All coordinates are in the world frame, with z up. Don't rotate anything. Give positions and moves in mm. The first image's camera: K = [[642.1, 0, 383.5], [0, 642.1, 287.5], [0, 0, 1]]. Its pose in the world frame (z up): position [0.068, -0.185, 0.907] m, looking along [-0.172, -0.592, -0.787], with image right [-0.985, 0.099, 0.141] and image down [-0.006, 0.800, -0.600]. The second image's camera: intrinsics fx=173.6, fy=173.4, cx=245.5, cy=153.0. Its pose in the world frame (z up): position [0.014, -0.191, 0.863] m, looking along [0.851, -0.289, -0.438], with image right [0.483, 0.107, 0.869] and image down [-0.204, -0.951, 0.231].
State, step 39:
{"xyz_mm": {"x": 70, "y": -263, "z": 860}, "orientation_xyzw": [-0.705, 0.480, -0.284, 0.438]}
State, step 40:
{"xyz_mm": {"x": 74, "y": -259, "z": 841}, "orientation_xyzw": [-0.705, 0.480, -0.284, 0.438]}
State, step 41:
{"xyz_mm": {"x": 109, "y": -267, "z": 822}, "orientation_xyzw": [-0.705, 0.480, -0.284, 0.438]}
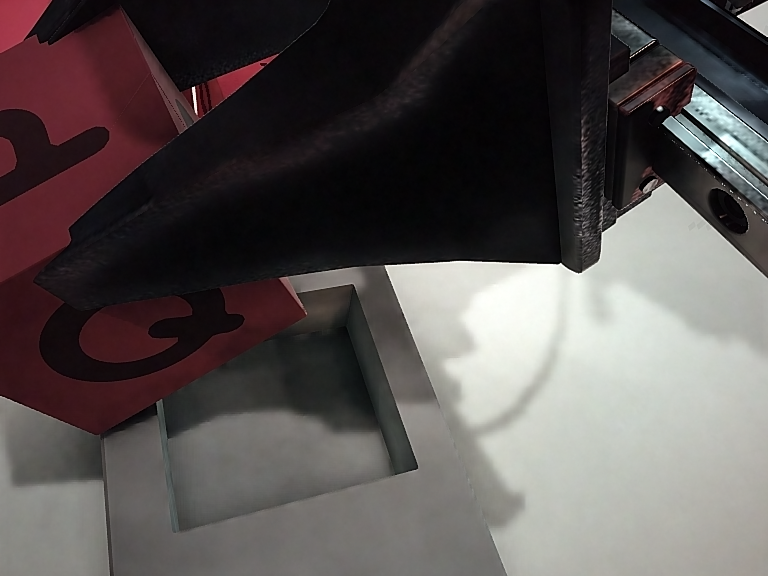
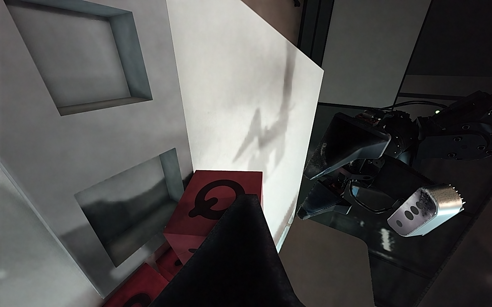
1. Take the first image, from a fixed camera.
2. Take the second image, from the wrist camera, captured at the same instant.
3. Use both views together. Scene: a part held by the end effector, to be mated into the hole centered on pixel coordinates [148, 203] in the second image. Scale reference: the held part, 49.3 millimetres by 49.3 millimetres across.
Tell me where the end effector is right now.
{"x": 109, "y": -267, "z": 822}
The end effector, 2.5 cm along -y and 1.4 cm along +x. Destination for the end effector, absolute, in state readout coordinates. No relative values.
{"x": 123, "y": -292, "z": 822}
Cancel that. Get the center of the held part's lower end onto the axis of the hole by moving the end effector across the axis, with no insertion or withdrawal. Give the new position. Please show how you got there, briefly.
Now at {"x": 109, "y": -267, "z": 822}
Move by {"x": -24, "y": 21, "z": 0}
x: 109 - 24 = 85
y: -267 + 21 = -246
z: 822 + 0 = 822
Final answer: {"x": 85, "y": -246, "z": 822}
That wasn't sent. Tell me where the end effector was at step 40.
{"x": 74, "y": -259, "z": 841}
